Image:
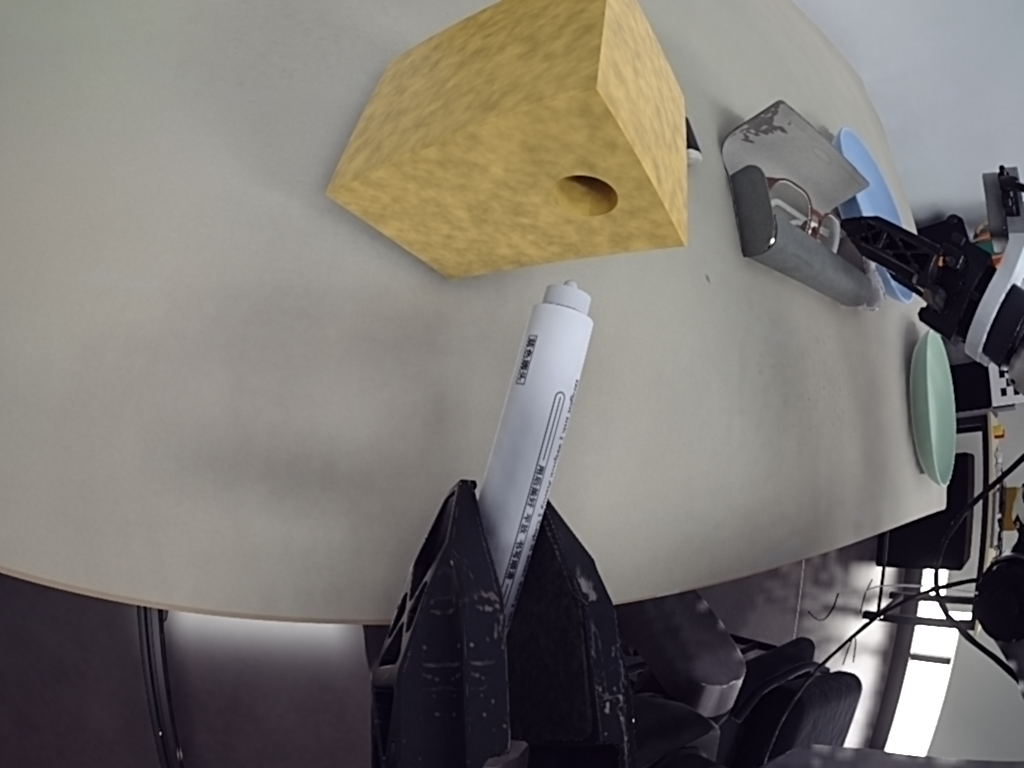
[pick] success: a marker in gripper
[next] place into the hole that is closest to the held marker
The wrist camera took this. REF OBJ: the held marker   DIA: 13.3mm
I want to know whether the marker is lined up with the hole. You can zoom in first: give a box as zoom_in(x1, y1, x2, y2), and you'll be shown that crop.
zoom_in(210, 140, 670, 600)
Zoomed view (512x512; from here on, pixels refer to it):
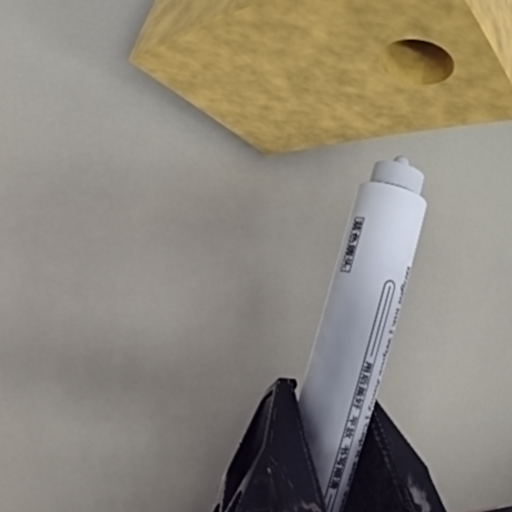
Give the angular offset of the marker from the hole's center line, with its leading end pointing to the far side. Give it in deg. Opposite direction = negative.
-7
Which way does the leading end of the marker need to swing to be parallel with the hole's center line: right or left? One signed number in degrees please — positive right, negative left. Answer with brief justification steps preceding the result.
Leading end at (402,156)
50 mm back along its center line: (332,414)
If it were straight, that would be at (358,423)
The difference has a component of 28.3 px left
At about 5.72 px/mm, that's 28.3 / 5.72 = 4.9 mm
Its tail end leans asin(4.9 / 50) = 6° that way, so its leading end points right
Answer: -6
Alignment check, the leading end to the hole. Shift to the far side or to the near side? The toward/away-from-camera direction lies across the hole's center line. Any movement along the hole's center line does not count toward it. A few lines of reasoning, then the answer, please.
Leading end at (402,156), hole at (416,63)
Gap along the axis ≈ 20.3 mm
Pushed straight in, it lands at (414,71)
Its miss has a component of 9.0 px to the far side
Scale that way ≈ 2.86 px/mm
Offset = 9.0 / 2.86 = 3.1 mm
Answer: Near side
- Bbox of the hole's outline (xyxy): [379, 38, 454, 84]
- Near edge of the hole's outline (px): (420,39)
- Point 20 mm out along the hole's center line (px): (405,147)
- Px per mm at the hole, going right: 4.9
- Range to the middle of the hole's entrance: 11.0 cm
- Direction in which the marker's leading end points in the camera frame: [0.27, -0.96, 0.11]
